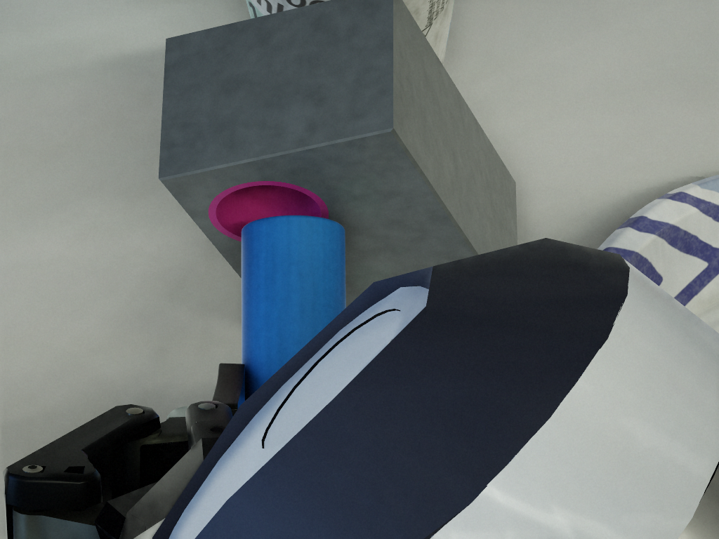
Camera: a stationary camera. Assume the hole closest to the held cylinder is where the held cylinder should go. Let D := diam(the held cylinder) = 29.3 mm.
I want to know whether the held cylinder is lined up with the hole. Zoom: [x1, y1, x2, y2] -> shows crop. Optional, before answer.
[170, 130, 420, 380]
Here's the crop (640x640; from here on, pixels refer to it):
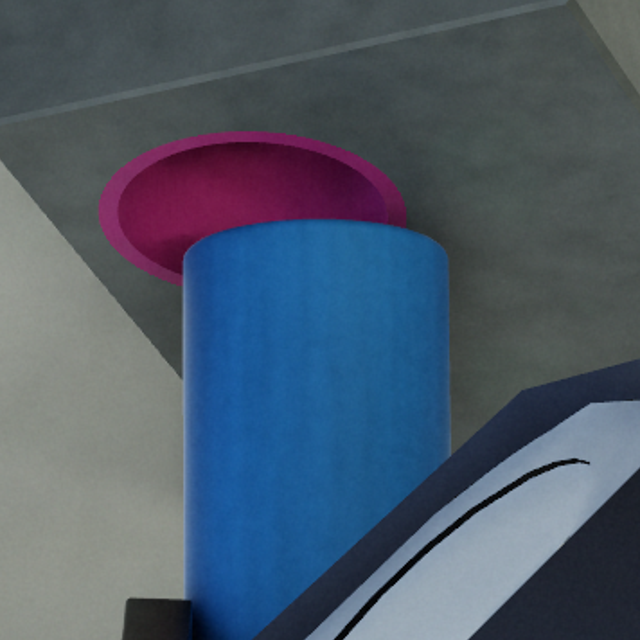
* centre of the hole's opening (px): (252, 215)
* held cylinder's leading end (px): (315, 252)
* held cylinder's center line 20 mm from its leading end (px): (316, 428)
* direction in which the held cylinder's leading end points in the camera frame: [-0.01, -0.97, 0.26]
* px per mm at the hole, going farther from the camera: 4.8
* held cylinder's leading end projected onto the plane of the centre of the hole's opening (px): (316, 209)
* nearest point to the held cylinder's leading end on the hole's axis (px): (251, 259)

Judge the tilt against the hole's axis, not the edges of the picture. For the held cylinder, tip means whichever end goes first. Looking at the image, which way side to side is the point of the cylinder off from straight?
Left

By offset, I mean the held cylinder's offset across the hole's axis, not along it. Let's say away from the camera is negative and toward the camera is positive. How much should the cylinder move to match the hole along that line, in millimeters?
-1.7 mm

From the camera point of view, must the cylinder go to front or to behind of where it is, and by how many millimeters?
To behind, 1.7 mm

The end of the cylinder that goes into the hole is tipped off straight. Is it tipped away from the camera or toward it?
toward

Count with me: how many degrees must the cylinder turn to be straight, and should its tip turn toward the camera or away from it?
16 degrees, away from the camera.
